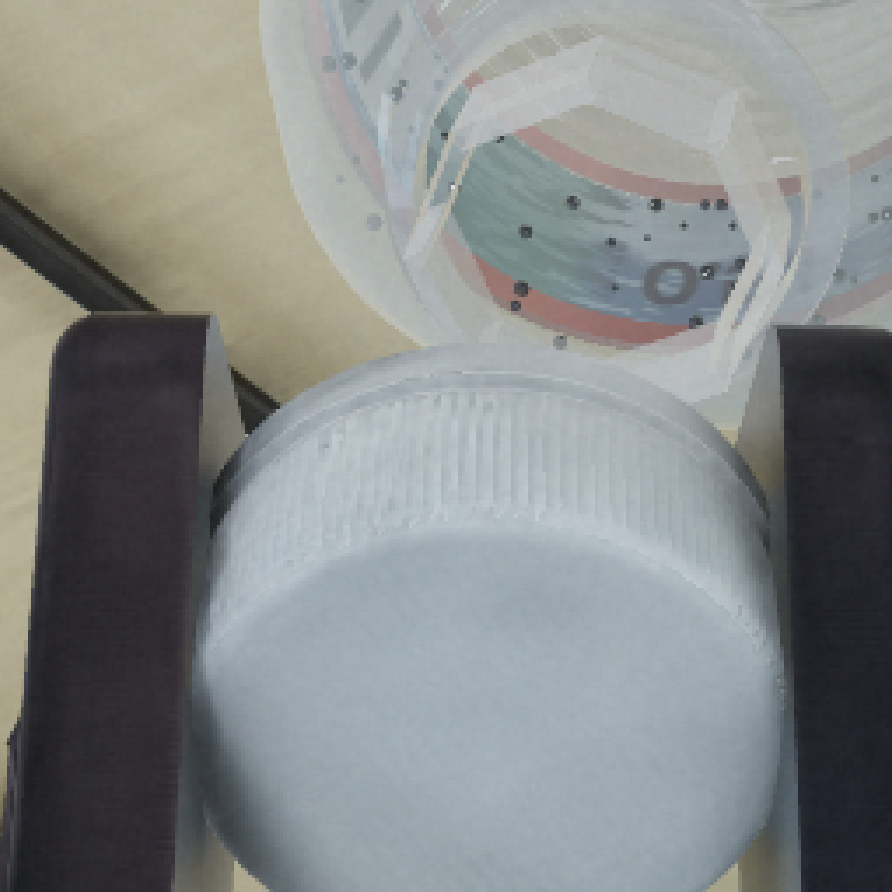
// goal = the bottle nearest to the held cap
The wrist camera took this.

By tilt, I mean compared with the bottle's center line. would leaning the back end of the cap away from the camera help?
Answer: no

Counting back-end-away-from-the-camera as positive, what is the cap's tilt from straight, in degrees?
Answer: 4 degrees

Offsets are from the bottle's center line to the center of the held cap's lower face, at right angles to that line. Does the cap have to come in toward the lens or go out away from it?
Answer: in

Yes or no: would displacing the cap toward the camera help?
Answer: Yes

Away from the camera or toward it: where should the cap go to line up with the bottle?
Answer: Toward it

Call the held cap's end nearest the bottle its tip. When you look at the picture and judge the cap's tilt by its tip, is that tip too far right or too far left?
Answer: The tip is too far left.

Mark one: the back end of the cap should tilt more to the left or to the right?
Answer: left

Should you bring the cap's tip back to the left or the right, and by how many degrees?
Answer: The right, 11°
